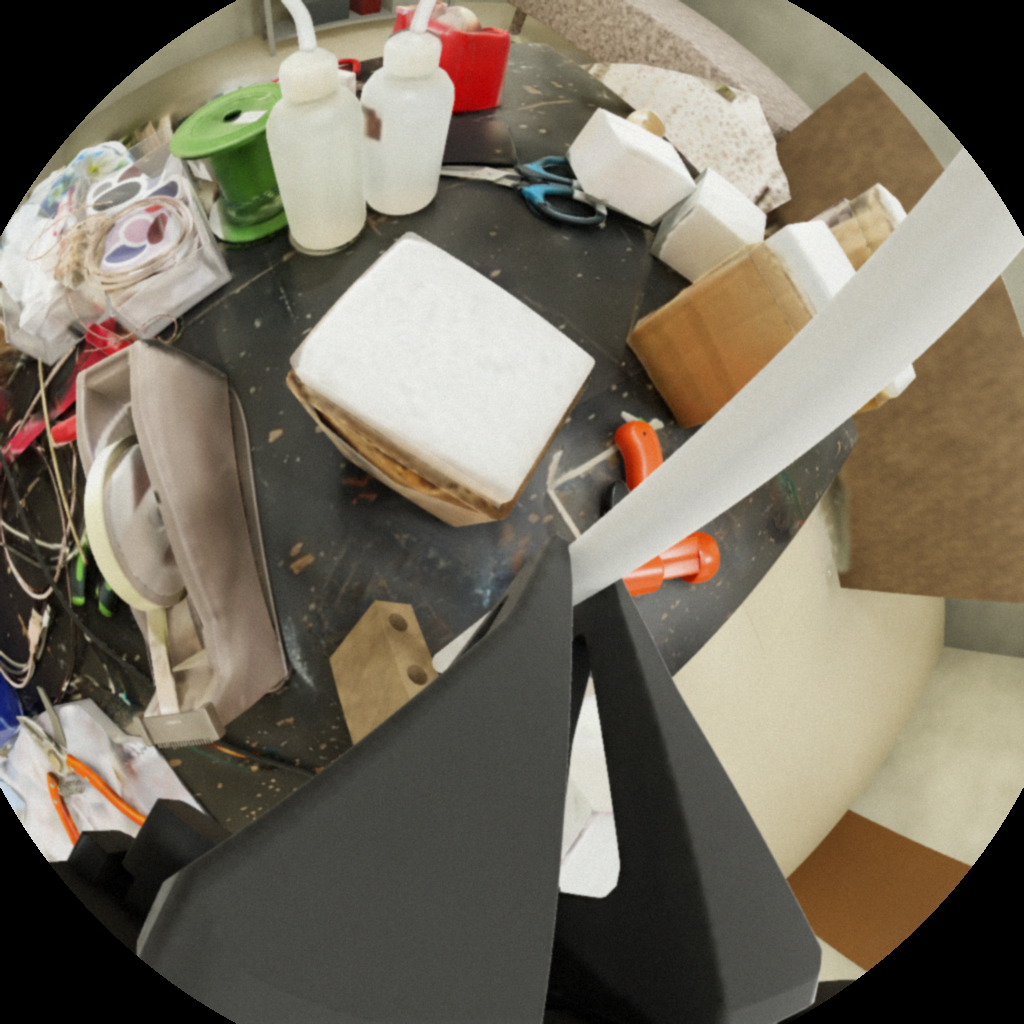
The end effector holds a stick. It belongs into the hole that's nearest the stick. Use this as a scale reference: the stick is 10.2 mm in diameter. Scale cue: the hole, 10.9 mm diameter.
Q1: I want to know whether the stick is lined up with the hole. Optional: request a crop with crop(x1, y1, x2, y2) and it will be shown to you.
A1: crop(380, 580, 530, 730)
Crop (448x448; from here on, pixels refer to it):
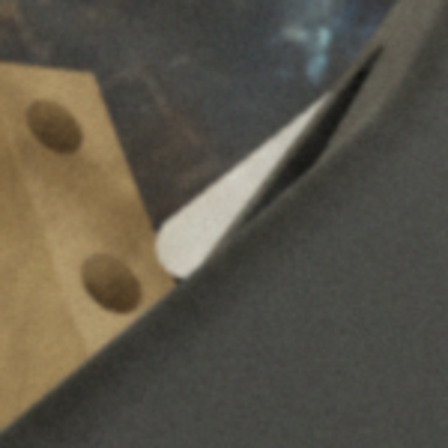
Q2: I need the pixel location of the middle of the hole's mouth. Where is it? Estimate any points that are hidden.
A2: (111, 283)
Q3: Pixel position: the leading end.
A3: (187, 247)
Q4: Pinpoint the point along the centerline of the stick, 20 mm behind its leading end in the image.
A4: (217, 228)
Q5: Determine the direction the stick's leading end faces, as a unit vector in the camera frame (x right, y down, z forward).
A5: [-0.37, 0.47, 0.80]
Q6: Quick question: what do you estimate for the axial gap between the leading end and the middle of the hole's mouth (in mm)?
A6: 10
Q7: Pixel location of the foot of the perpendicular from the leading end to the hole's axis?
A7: (146, 251)
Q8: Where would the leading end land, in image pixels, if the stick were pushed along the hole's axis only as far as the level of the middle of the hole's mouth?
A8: (151, 278)
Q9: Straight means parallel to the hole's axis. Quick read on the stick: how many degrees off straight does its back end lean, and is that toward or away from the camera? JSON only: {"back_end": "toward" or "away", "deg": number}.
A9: {"back_end": "toward", "deg": 34.5}
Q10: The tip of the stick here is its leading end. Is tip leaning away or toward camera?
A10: away
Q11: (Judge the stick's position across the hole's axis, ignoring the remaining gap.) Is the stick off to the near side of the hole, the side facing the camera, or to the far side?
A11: far
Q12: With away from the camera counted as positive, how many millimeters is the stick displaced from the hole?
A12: 8 mm
